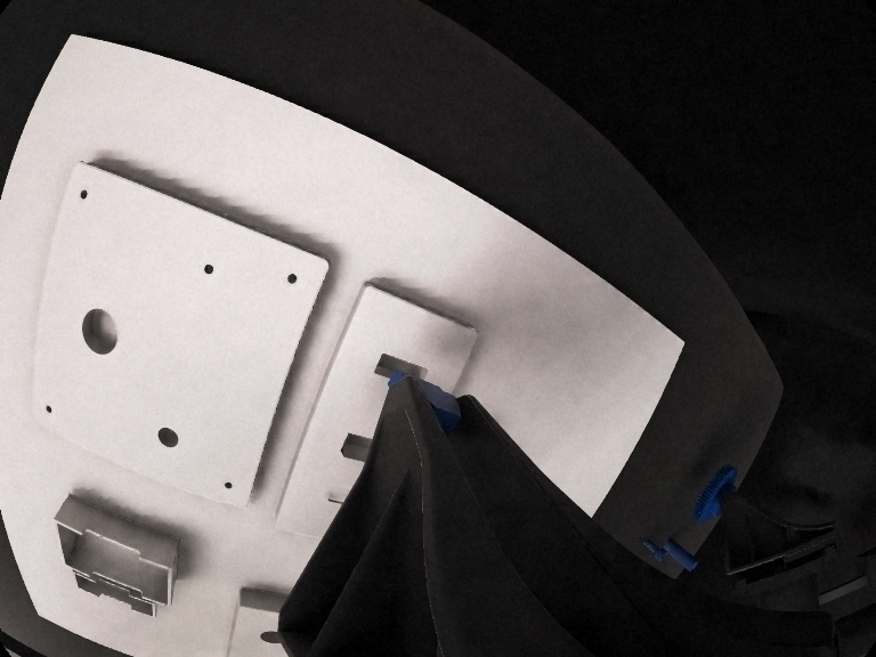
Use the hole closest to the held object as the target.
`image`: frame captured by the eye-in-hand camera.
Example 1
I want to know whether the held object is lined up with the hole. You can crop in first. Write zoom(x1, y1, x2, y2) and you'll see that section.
zoom(350, 300, 480, 430)
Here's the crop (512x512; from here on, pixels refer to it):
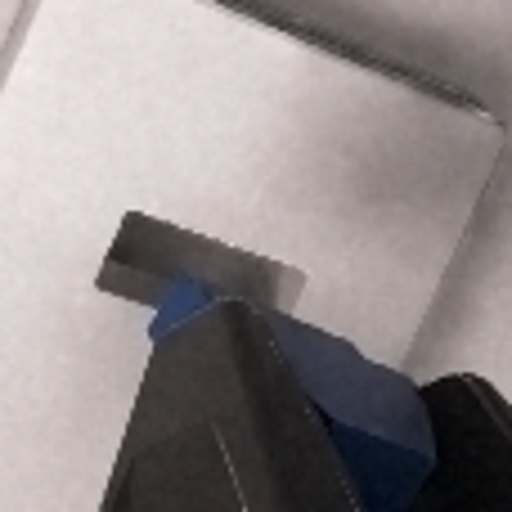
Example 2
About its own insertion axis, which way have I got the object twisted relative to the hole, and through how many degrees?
Clockwise, through 5 degrees.
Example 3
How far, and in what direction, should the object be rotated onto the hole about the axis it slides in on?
5 degrees counterclockwise
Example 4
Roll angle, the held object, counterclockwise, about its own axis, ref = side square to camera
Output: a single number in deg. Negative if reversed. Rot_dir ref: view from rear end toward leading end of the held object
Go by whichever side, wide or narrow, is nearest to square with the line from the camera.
30
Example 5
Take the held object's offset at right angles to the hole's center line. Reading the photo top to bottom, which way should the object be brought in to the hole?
Toward the bottom
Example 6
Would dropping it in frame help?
Yes
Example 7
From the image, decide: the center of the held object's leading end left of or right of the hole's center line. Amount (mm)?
1 mm left
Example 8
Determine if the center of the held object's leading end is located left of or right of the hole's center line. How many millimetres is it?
1 mm left
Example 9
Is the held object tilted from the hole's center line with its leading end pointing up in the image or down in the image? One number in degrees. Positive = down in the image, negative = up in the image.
-2
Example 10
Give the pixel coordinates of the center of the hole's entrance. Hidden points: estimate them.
[204, 280]
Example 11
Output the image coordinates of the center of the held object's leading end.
[251, 337]
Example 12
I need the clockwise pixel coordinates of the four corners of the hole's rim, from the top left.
[126, 208], [312, 273], [278, 347], [93, 287]
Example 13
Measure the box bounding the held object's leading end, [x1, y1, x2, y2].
[145, 268, 352, 401]
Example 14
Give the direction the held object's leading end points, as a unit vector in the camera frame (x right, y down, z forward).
[-0.34, -0.29, 0.90]
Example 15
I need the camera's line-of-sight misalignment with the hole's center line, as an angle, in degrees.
26
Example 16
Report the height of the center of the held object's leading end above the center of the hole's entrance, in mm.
18
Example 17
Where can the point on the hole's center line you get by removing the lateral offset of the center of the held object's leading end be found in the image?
[257, 353]
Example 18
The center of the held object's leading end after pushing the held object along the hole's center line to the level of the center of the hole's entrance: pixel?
[199, 265]
